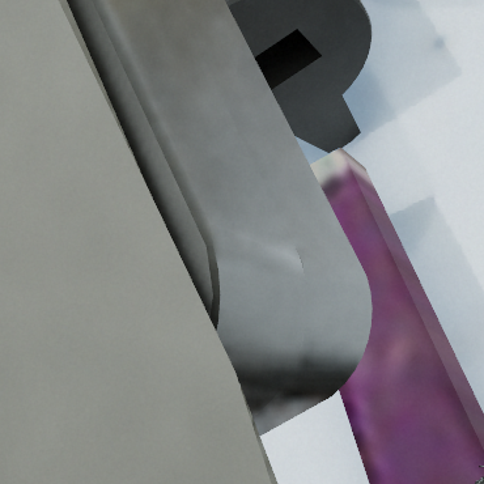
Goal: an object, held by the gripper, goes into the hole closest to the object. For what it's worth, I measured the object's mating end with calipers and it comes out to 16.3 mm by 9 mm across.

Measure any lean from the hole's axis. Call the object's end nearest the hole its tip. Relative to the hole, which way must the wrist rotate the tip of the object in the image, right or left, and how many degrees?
Left, 3.3 degrees

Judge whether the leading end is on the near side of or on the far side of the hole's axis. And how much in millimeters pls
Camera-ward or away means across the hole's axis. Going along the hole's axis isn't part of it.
9 mm to the far side

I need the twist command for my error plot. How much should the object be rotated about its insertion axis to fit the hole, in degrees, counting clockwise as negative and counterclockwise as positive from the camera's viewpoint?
-2.9°

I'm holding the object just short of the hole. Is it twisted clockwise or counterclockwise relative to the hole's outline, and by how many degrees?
Counterclockwise, 2.9 degrees.

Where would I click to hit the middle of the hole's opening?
(268, 70)

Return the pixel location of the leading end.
(318, 174)

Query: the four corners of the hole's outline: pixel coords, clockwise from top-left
(213, 84), (297, 28), (322, 55), (241, 109)

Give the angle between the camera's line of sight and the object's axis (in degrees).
57.4

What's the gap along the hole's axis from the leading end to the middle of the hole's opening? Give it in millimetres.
18 mm

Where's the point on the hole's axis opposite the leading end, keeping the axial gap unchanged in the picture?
(305, 147)

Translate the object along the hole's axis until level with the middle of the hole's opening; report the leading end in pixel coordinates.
(282, 99)
